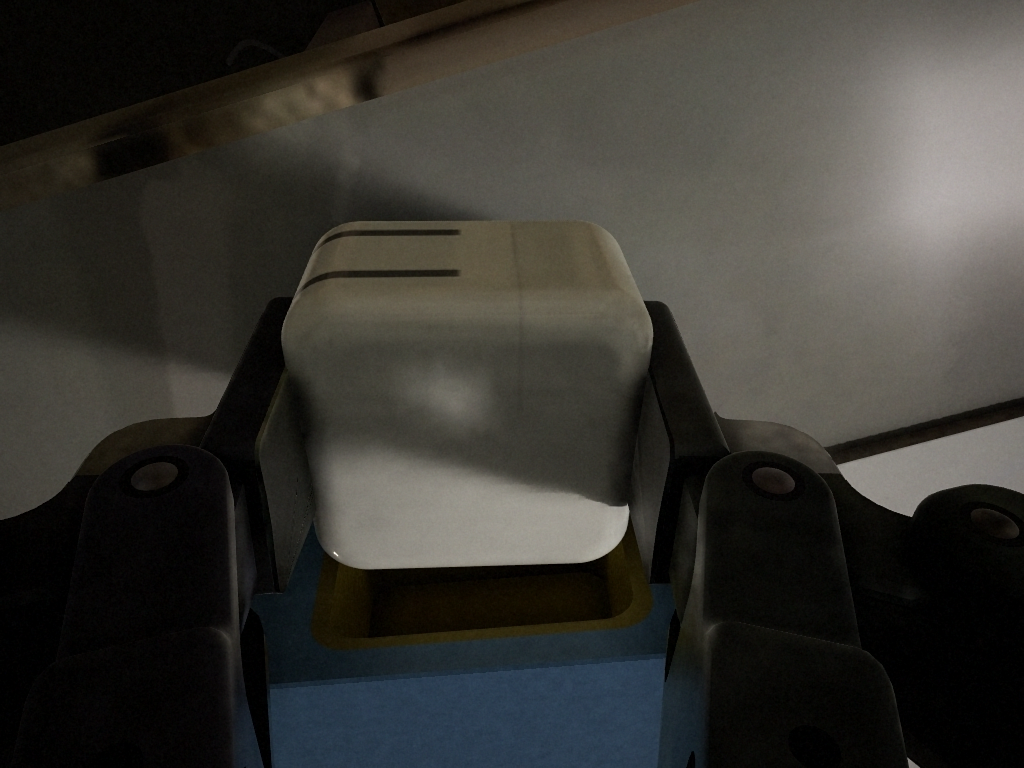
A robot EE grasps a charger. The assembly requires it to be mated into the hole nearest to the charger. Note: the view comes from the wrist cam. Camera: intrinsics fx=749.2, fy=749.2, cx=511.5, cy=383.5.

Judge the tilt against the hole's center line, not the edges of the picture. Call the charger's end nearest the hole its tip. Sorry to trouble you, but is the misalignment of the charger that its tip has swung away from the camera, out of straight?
No
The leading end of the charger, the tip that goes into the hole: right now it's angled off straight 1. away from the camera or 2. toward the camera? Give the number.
2
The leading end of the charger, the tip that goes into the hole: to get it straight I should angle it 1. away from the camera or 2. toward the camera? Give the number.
1
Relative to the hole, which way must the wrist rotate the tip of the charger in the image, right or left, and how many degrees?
Right, 4.2 degrees
